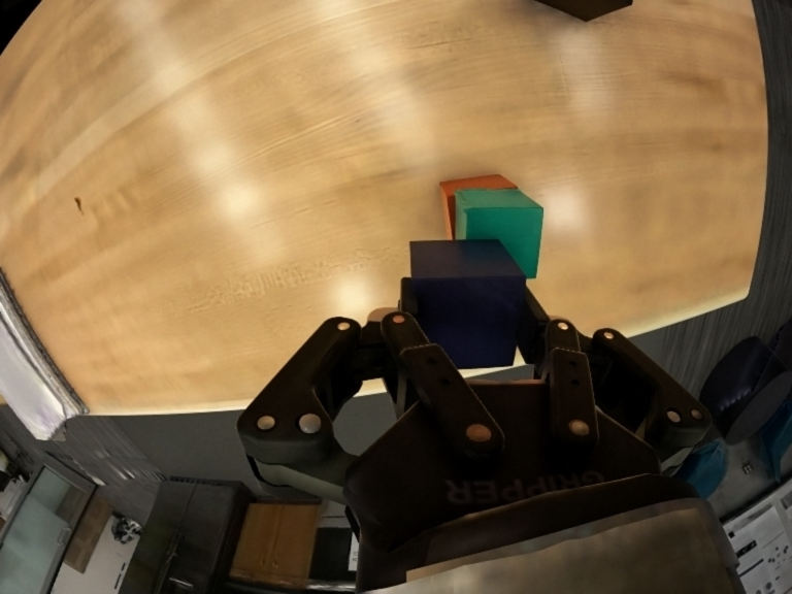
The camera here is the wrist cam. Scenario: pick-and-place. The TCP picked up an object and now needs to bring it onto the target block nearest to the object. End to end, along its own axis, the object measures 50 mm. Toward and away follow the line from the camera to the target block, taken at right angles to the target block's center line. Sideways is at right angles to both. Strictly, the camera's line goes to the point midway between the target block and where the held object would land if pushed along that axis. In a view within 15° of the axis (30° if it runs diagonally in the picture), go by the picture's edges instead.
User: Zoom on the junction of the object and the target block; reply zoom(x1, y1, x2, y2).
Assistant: zoom(340, 110, 650, 420)
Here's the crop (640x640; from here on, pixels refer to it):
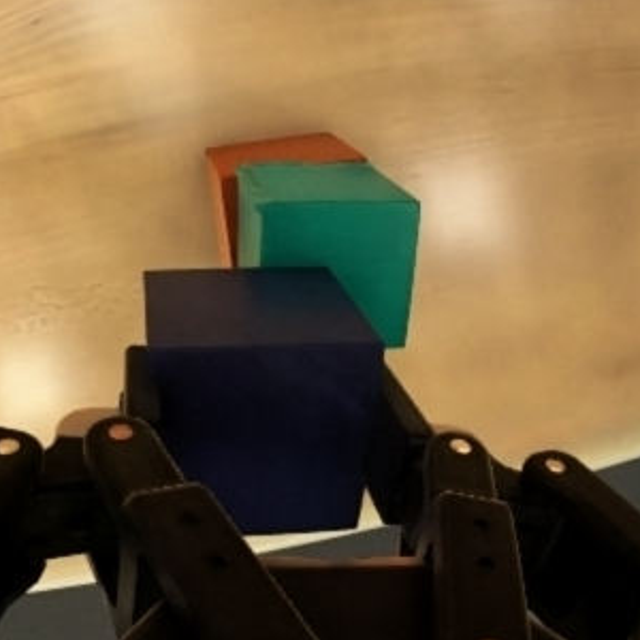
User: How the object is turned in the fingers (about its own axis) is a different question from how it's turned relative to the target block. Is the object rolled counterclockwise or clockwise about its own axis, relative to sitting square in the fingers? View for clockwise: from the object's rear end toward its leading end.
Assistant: Counterclockwise
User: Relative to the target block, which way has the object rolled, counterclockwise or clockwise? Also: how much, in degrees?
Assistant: Clockwise, 1 degree
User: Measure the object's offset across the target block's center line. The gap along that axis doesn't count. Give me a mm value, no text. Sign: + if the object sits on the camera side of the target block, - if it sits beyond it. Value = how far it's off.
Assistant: -6.2
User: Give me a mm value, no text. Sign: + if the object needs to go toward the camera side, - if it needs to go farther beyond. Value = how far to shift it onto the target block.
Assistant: 6.2
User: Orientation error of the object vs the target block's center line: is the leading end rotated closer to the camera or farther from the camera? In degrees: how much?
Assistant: Farther, 1 degree
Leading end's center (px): (235, 351)
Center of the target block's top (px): (336, 279)
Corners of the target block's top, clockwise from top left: (254, 201), (422, 200), (406, 350), (252, 356)
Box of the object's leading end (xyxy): [143, 265, 328, 430]
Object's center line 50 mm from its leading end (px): (263, 450)
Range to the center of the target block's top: 20.0 cm
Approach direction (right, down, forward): [0.02, -0.49, 0.87]
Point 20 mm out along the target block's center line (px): (356, 308)
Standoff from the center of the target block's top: 1.9 mm
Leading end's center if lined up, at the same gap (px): (338, 282)
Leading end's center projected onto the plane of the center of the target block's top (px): (234, 348)
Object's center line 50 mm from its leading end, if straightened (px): (262, 455)
